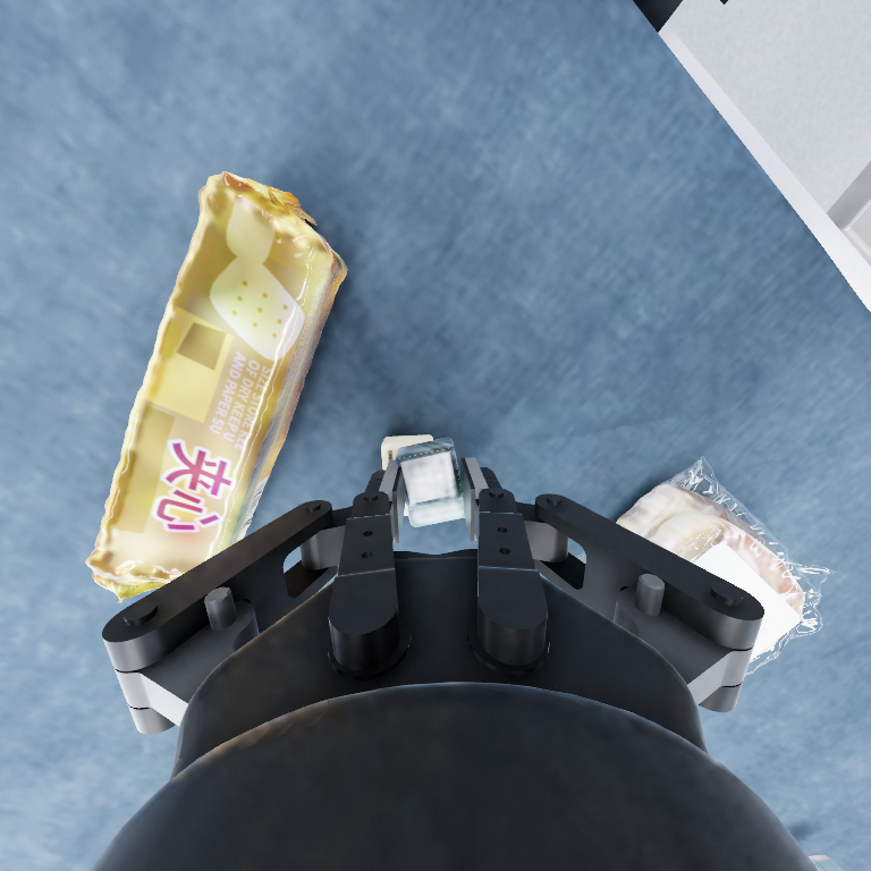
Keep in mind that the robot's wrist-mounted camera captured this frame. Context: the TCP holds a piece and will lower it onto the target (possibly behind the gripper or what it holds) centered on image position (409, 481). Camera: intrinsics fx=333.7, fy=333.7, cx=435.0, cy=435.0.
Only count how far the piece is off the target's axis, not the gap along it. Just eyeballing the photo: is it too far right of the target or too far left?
It's too far right.
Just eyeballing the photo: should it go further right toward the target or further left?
It should go further left.
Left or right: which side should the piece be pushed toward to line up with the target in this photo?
left
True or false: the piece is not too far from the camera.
True
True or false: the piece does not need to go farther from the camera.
False
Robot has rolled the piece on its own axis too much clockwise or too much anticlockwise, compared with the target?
anticlockwise
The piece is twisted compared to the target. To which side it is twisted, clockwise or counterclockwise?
Counterclockwise
